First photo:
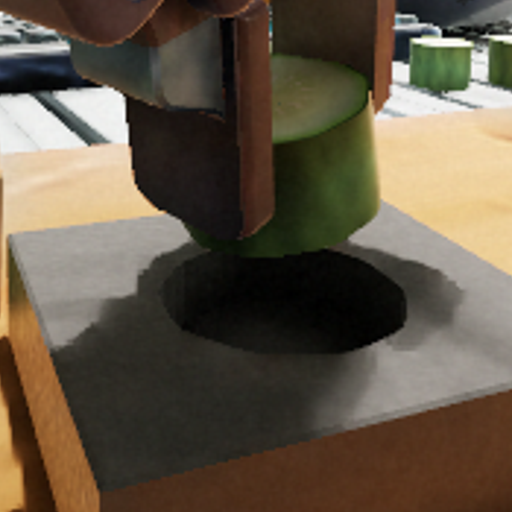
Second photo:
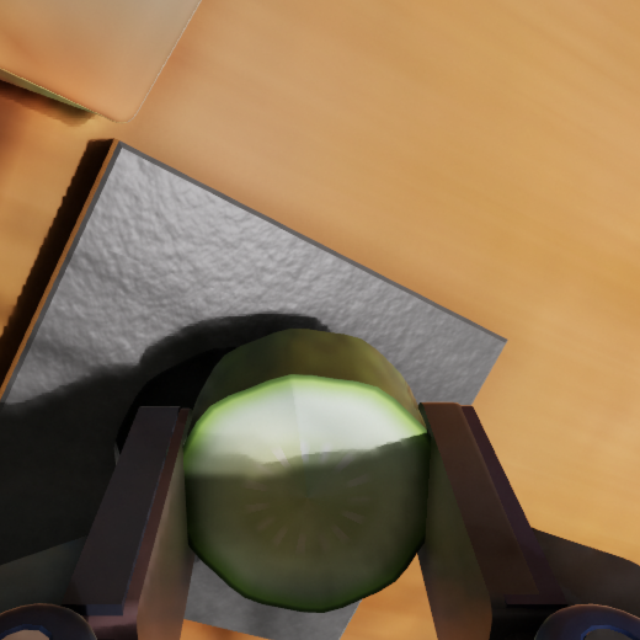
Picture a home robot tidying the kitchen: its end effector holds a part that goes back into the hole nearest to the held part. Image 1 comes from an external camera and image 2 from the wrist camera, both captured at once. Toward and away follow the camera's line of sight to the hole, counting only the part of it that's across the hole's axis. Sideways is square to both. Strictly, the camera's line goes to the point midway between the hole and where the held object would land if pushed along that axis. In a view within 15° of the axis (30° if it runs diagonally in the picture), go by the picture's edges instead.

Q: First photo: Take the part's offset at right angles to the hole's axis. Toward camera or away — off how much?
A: 13 mm away from the camera.
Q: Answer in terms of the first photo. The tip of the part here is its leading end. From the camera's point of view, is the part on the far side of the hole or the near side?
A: The far side
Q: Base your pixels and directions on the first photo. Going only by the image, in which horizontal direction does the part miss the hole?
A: Leftward
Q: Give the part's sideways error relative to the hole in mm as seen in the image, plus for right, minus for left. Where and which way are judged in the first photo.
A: -1 mm
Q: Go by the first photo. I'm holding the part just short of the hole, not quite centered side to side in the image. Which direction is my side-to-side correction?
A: Rightward.
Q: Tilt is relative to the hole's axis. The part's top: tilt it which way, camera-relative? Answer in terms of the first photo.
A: Away from the camera.
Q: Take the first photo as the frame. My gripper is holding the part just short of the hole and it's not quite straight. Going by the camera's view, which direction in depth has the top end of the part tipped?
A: Toward the camera
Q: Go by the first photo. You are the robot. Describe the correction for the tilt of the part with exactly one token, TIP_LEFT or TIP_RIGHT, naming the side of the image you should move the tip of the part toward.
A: TIP_LEFT
